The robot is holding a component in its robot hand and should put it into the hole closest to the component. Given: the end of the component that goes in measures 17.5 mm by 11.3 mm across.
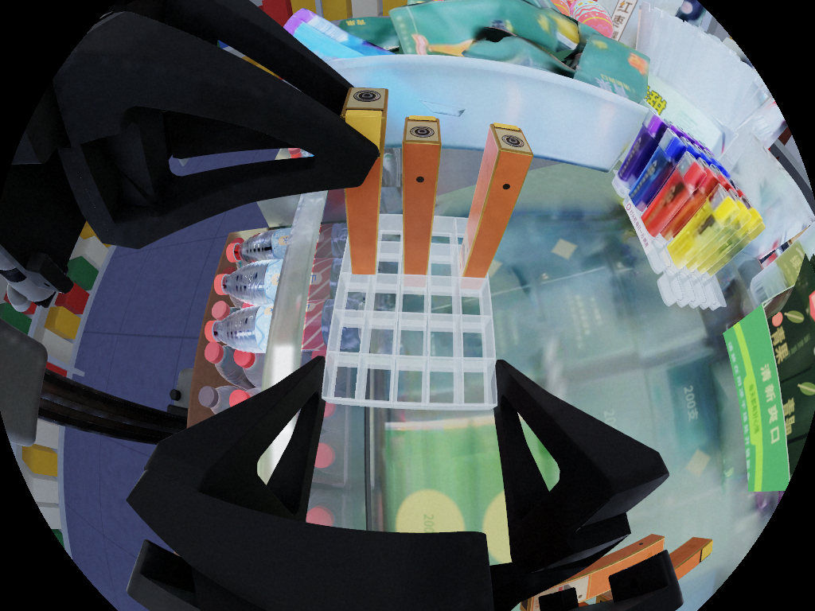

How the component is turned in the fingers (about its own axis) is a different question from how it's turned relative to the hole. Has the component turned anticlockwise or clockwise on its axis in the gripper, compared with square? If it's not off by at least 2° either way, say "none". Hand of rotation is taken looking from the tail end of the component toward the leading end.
none

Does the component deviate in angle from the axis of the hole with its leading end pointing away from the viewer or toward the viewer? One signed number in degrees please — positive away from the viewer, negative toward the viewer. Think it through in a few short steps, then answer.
If it were straight, the component would be seen about 37° from end-on
It's seen about 31° from end-on
Its tail end leans 37 - 31 = 6° toward the viewer, so its leading end points away from the viewer
So: +6

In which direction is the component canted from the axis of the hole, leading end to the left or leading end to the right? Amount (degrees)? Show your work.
Leading end at (364, 259)
50 mm back along its center line: (364, 181)
If it were straight, that would be at (348, 174)
The difference has a component of 13.7 px to the right
At about 2.97 px/mm, that's 13.7 / 2.97 = 4.6 mm
Its tail end leans asin(4.6 / 50) = 5° that way, so its leading end points to the left
So: left, 5°

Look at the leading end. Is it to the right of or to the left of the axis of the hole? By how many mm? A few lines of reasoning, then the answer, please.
Leading end at (364, 259), hole at (357, 256)
Gap along the axis ≈ 1.5 mm
Pushed straight in, it lands at (365, 260)
Its miss has a component of 6.2 px to the right
Scale that way ≈ 2.07 px/mm
Offset = 6.2 / 2.07 = 3.0 mm
So: right, 3.0 mm

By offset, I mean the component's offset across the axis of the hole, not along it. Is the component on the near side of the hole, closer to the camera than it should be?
Yes

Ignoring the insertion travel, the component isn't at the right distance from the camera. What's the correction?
Move it farther from the camera.
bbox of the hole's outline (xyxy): [341, 241, 373, 272]
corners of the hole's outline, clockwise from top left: (347, 241), (373, 241), (368, 272), (341, 272)
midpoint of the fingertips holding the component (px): (372, 147)
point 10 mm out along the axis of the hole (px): (354, 243)
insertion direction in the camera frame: [0.00, 0.45, 0.89]
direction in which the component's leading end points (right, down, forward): [-0.12, 0.38, 0.92]
